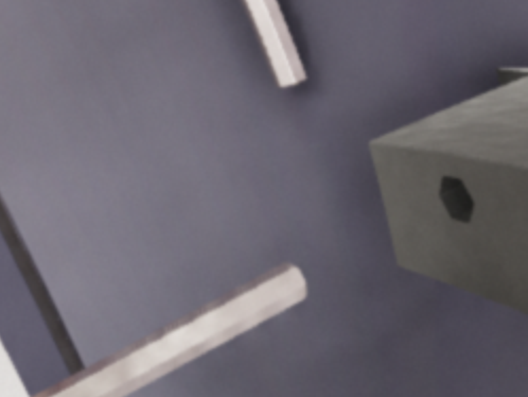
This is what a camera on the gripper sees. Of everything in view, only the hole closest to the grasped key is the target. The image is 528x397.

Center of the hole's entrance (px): [456, 199]
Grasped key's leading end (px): [297, 278]
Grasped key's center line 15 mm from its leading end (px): [200, 331]
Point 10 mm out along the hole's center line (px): [406, 224]
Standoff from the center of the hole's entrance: 26.7 mm
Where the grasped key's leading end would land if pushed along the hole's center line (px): [440, 206]
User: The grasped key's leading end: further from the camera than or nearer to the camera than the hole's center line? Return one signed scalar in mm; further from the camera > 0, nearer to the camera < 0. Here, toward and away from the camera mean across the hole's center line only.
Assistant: 4.1
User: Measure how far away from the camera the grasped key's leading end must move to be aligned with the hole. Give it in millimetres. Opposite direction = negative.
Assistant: -4.1
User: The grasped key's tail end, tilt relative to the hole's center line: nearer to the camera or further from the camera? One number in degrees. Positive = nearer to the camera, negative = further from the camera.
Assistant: -5
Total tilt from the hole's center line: 5°
